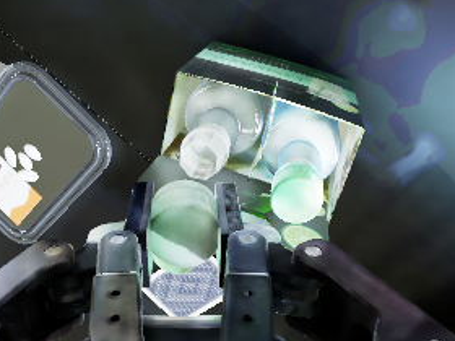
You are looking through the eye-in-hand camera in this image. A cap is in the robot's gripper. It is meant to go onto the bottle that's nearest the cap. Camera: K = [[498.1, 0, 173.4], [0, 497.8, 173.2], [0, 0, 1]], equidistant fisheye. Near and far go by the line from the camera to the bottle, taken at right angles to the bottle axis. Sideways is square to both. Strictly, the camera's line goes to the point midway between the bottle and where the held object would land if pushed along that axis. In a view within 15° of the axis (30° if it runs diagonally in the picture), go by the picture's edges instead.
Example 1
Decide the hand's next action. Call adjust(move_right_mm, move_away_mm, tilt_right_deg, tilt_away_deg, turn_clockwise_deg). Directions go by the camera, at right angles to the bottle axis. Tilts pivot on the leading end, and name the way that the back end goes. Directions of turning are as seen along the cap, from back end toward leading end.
adjust(-4.2, 7.2, -12, 7, 0)
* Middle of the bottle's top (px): (199,160)
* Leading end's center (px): (184,210)
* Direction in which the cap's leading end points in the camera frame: [0.02, -0.40, 0.92]
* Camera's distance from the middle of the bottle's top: 23.8 cm
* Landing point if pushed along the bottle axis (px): (214,152)
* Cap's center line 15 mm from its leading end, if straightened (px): (173,230)
